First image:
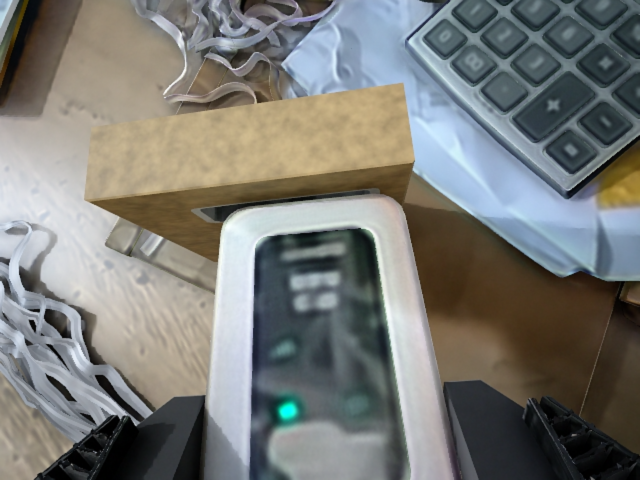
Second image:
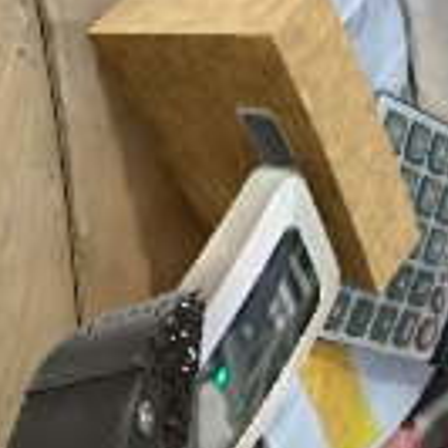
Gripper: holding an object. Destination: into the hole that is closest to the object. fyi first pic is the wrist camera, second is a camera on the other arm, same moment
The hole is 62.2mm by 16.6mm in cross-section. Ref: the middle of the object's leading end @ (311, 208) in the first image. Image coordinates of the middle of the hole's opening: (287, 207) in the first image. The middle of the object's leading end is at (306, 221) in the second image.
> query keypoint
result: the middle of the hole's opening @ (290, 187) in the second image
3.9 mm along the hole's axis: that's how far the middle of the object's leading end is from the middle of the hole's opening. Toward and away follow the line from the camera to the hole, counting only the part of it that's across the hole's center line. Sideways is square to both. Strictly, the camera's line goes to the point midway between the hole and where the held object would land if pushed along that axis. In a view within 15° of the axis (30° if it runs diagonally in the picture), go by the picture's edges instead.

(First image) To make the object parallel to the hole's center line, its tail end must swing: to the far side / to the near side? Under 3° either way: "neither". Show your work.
If it were straight, the object would be seen about 70° from end-on
It's seen about 57° from end-on
Its tail end leans 70 - 57 = 13° to the near side, so its leading end points to the far side
Answer: far side

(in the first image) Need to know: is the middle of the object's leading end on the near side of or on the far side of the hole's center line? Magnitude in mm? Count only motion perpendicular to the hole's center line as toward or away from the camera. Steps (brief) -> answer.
The first image: leading end at (311, 208), hole at (287, 207)
The second image: leading end at (306, 221), hole at (290, 187)
Let g be the gap along the axis, d the offset away from the first image's camera, and s the offset to the right in the first image
s ≈ 8.8 mm
In the first image it looks 0.8 mm out along the axis: 0.94 g + 0.35 d - 0.01 s = 0.8
In the second image it looks 11.6 mm across the axis (down is positive): -0.78 d + 0.62 s = 11.6
Solving: g = 3.9 mm, d = -7.9 mm
Answer: 7.9 mm to the near side

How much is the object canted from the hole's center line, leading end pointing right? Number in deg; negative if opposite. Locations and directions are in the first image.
1

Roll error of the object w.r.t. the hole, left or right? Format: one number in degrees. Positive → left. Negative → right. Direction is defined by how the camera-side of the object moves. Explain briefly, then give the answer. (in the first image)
Across its leading end, its midline runs from (241, 216) to (384, 200)
Matched to the hole, that would run from (242, 217) to (384, 199)
So it's rolled about 2° right
Answer: -2
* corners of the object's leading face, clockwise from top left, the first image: (234, 205), (384, 188), (383, 211), (246, 226)
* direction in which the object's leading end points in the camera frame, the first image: [-0.06, -0.88, 0.48]
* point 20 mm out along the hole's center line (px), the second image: (254, 230)
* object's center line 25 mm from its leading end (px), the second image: (274, 281)
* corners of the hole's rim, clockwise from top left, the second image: (238, 112), (274, 118), (335, 257), (302, 245)
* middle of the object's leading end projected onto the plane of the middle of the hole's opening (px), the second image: (313, 212)
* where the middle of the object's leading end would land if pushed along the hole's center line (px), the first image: (311, 198)
